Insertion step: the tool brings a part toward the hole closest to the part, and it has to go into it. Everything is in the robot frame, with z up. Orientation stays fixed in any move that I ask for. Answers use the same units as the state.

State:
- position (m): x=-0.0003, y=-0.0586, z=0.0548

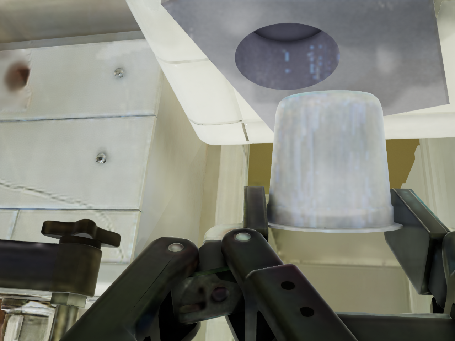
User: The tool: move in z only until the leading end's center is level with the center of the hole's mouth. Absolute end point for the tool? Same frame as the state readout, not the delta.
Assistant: x=-0.0003, y=-0.0586, z=0.0292
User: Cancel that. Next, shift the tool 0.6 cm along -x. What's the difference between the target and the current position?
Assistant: x=-0.0060, y=0.0000, z=0.0000
